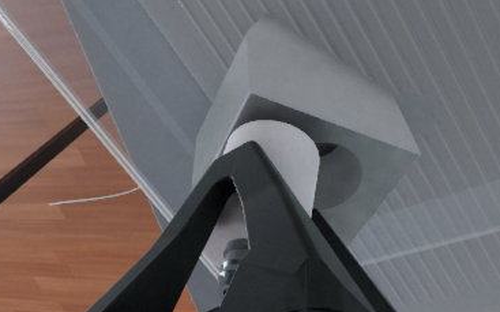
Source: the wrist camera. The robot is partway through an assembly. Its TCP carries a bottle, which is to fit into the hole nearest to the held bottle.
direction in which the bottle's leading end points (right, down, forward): [0.12, -0.69, 0.72]
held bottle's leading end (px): [273, 151]
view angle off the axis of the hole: 43°
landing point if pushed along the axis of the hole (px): [273, 142]
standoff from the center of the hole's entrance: 5.2 mm
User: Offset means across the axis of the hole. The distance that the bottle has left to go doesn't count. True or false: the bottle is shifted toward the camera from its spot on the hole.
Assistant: True
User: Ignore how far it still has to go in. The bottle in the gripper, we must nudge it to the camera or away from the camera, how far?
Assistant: Away from the camera, 19.5 mm.
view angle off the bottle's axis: 48°
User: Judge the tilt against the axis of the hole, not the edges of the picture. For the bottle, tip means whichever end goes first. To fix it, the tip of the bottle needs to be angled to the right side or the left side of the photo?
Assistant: It needs to be angled to the left side.
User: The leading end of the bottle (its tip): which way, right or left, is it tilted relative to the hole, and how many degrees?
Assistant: Right, 15°
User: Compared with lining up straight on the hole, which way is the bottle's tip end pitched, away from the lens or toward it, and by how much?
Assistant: Toward the lens, 6°
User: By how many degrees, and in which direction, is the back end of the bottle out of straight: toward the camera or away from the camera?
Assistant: 6°, away from the camera
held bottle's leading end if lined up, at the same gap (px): [320, 188]
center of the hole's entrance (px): [318, 178]
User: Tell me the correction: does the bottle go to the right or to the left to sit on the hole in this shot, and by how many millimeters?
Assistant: To the right, 13.5 millimeters
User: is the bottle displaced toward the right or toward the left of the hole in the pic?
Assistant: toward the left
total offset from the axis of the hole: 23.7 mm
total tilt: 16°
